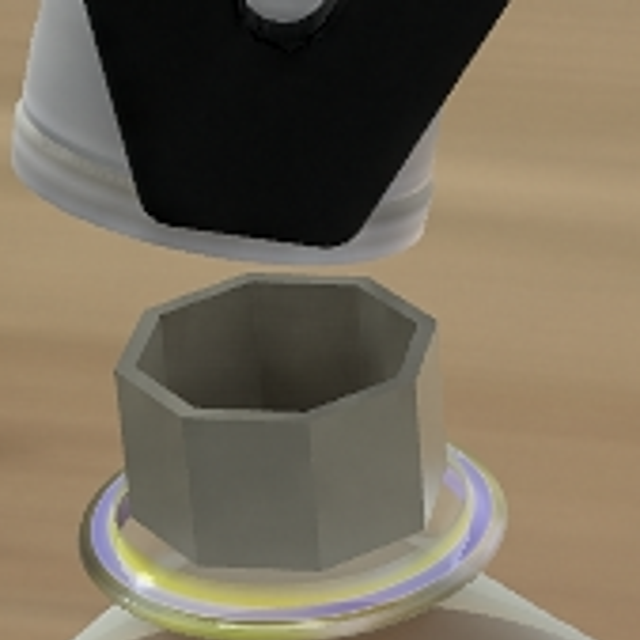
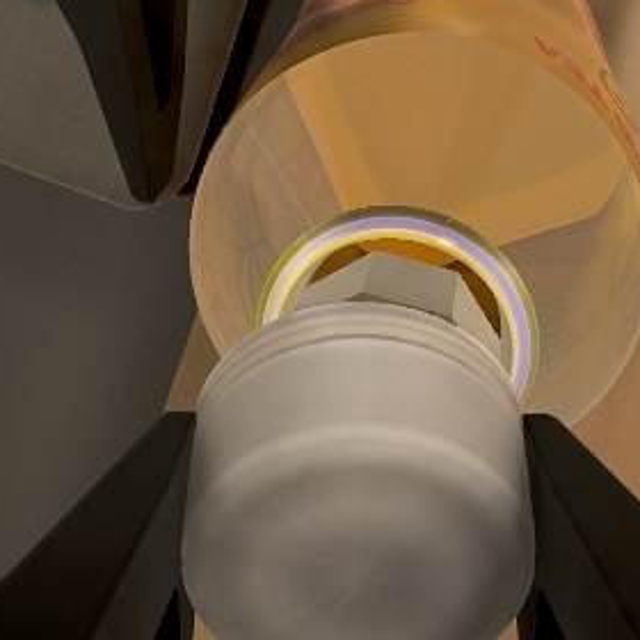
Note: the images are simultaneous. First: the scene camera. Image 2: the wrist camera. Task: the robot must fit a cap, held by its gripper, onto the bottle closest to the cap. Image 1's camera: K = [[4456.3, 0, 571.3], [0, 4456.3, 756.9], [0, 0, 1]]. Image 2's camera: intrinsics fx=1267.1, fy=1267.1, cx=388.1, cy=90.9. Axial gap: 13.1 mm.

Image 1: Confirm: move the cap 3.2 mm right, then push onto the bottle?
No. Swing the cap's tail end 14° left and 8° closer to the camera, pivoting on its leading end. Then make that move, and slide it straight on.
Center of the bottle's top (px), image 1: (277, 345)
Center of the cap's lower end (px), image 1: (218, 189)
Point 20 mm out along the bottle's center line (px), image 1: (255, 95)
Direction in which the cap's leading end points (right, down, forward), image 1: [-0.19, 0.89, 0.41]
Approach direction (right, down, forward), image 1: [0.04, 0.83, 0.55]
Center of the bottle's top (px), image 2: (379, 404)
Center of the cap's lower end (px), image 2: (358, 437)
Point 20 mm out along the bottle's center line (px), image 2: (352, 510)
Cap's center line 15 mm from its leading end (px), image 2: (359, 567)
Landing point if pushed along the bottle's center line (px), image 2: (375, 374)
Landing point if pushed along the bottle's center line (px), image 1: (234, 351)
